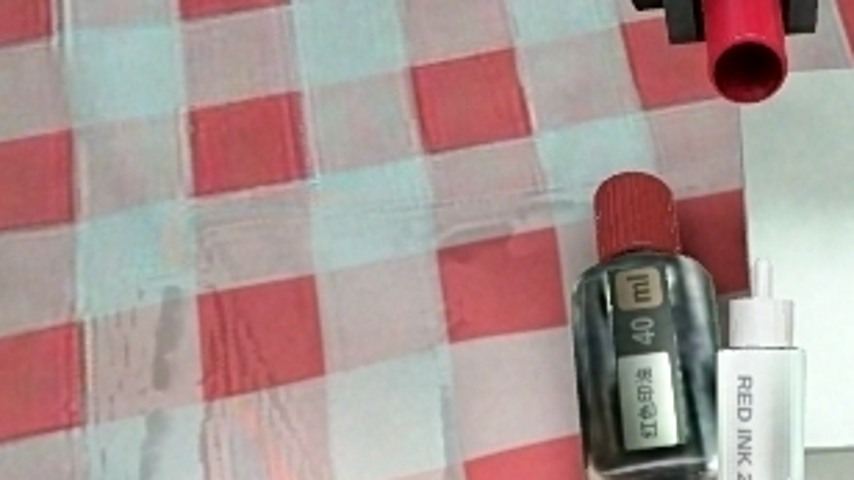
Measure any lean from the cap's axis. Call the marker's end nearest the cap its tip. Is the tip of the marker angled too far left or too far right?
Too far right
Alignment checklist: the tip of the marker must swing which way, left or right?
left
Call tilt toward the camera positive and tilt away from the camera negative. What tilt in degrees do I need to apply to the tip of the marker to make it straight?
-28°
